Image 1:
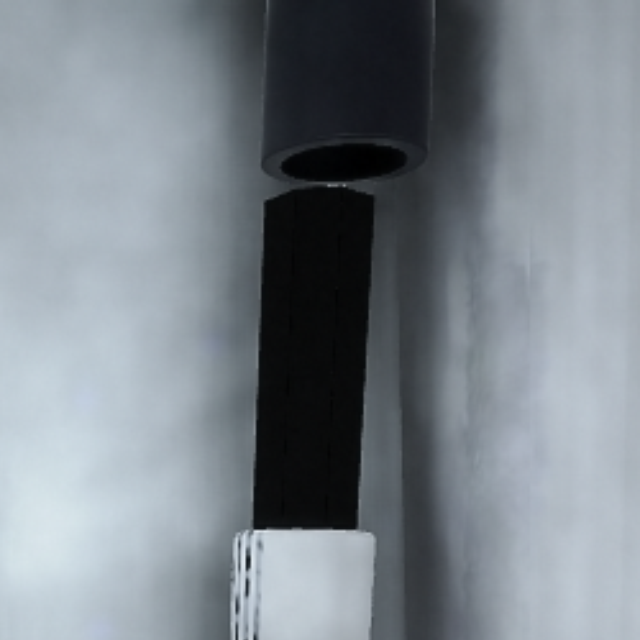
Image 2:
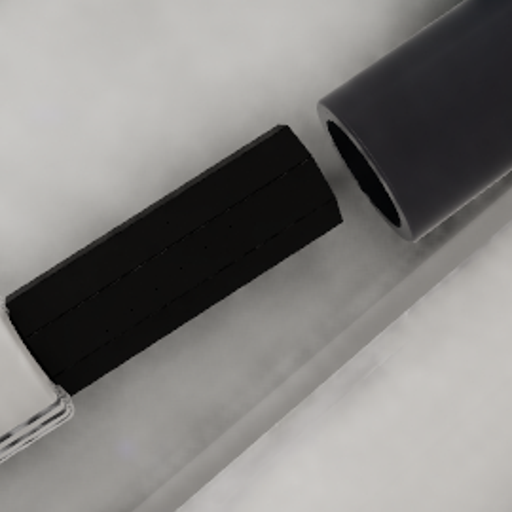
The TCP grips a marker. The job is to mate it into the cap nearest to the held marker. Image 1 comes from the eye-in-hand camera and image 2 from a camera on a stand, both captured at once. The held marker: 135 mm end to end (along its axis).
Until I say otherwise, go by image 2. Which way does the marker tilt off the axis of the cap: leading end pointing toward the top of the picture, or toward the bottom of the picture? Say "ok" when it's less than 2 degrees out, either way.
down
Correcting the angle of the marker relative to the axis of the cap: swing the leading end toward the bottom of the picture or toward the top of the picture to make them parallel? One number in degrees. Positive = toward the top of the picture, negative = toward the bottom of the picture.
3
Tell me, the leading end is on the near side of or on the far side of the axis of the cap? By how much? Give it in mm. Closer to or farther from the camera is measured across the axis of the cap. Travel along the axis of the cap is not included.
near side, 0.8 mm
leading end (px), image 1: [319, 206]
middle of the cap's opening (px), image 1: [343, 160]
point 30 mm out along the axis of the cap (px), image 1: [333, 421]
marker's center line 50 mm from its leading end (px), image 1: [299, 627]
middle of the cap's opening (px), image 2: [366, 172]
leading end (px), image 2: [310, 173]
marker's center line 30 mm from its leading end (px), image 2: [94, 310]
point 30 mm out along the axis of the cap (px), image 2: [160, 319]
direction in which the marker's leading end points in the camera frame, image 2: [0.83, -0.55, 0.07]
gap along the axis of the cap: 5.6 mm
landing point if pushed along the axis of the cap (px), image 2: [349, 145]
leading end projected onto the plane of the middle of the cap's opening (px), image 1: [321, 155]
